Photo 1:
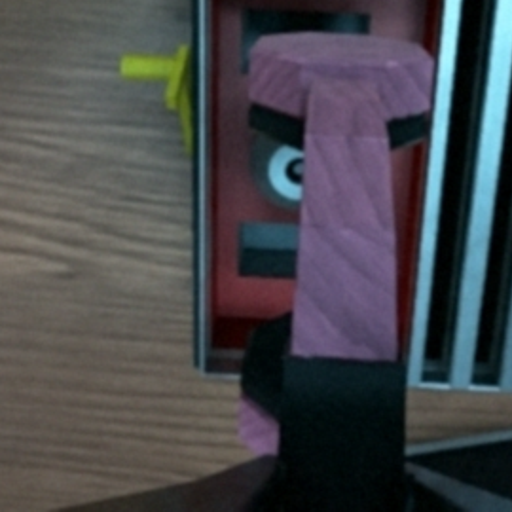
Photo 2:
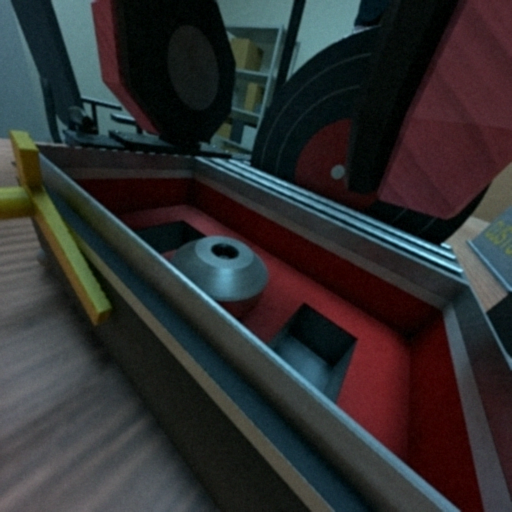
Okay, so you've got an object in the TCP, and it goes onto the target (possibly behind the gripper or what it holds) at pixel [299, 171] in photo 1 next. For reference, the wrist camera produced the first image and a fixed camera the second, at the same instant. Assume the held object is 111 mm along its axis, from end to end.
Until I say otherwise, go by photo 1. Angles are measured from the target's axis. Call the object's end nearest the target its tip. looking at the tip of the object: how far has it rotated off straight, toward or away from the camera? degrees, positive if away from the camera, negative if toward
+5°
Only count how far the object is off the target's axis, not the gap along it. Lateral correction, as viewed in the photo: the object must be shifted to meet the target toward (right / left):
Left
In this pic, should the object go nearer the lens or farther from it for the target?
Farther
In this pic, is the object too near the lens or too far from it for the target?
Too near
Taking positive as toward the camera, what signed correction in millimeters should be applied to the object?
-3.0 mm
